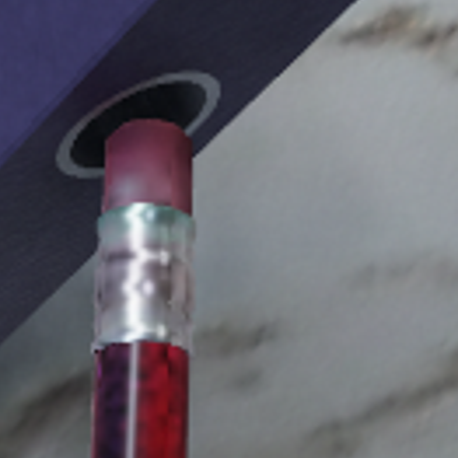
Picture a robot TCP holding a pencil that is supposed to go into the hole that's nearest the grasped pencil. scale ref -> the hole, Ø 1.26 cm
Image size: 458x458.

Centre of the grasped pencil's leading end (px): (150, 134)
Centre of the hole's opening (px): (138, 125)
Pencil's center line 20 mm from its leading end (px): (142, 364)
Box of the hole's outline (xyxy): [69, 80, 207, 169]
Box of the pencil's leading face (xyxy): [106, 114, 193, 153]
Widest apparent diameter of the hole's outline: 151 px
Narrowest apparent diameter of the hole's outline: 61 px
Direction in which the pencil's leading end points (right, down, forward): [0.03, -0.91, 0.42]
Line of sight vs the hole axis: 66°
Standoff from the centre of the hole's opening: 2 mm
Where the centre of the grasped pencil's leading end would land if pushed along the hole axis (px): (139, 114)
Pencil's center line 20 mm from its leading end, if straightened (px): (258, 341)
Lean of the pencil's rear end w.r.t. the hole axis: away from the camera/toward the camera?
Toward
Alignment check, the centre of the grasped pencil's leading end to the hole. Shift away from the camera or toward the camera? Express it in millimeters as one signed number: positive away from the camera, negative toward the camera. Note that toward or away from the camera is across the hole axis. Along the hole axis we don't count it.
2
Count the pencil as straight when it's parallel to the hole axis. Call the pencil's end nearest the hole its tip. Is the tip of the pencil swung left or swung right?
It's swung right.
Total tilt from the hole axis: 27°
